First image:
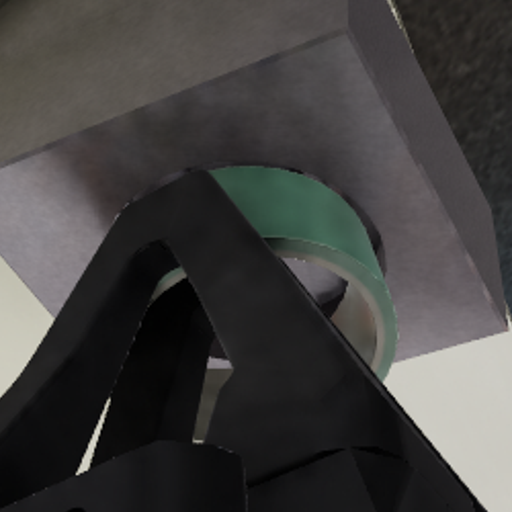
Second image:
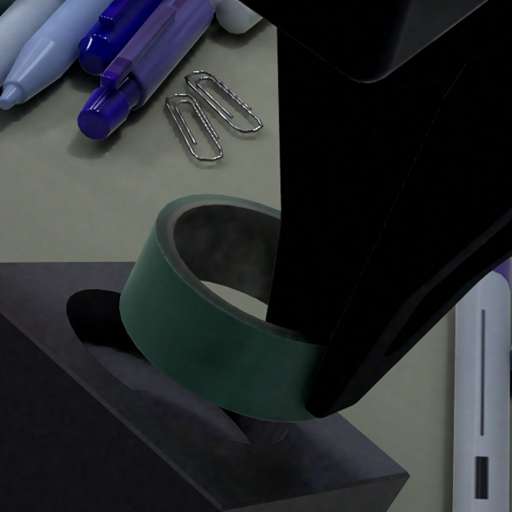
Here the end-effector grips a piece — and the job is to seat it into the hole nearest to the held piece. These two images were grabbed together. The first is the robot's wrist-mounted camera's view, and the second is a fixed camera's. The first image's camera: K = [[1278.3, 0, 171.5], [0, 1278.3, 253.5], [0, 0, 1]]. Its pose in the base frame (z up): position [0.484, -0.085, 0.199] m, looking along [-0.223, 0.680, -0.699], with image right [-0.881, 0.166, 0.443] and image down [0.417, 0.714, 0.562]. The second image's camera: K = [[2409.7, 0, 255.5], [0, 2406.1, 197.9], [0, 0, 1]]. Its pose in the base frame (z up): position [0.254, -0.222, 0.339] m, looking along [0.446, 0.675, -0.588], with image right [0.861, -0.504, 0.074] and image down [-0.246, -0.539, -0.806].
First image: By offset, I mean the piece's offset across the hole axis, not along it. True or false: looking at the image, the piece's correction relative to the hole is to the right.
True

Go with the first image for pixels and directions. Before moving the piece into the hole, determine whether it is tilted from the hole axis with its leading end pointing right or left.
left

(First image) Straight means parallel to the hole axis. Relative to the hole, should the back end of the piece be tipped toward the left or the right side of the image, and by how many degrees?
Toward the left side, 11 degrees

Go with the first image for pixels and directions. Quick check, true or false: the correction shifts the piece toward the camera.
False

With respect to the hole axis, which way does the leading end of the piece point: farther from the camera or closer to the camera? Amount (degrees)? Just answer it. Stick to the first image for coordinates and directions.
6 degrees farther

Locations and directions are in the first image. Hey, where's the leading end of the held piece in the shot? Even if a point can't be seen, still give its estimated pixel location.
[233, 281]

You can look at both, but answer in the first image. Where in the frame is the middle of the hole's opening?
[243, 268]

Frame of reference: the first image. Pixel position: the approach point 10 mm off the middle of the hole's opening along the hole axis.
[241, 313]

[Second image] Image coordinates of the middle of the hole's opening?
[178, 365]

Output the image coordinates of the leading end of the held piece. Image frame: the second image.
[232, 343]

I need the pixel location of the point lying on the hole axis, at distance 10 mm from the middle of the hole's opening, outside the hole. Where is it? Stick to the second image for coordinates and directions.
[206, 320]

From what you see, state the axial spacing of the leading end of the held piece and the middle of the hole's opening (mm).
11

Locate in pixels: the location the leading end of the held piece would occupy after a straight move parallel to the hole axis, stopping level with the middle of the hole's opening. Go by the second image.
[201, 392]

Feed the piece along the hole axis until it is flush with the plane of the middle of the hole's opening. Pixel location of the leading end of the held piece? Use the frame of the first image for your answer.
[236, 232]
